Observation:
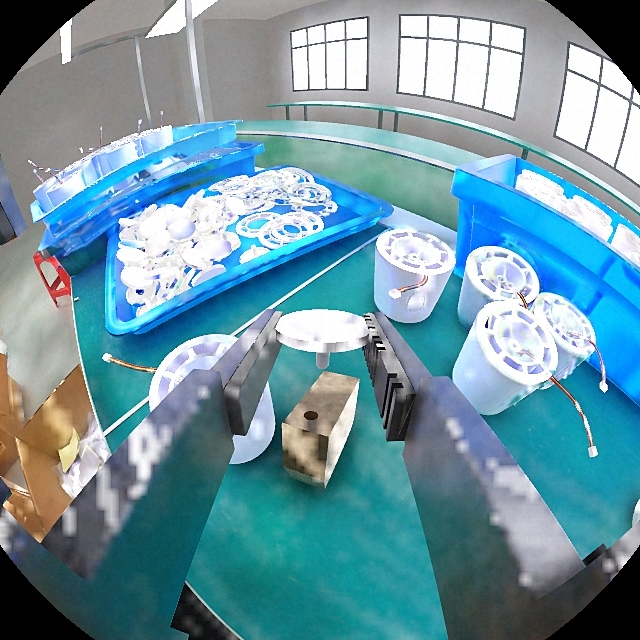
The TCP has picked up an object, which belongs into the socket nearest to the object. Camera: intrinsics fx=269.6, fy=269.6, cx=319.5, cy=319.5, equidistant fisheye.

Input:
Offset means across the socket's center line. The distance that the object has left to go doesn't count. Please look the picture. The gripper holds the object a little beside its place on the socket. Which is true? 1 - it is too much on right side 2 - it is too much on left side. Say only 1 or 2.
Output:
1

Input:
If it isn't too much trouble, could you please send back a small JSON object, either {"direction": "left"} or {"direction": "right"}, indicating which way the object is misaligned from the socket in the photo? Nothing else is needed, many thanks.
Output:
{"direction": "right"}

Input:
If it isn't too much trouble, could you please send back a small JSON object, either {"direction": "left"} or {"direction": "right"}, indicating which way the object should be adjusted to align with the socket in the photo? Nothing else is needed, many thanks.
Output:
{"direction": "left"}
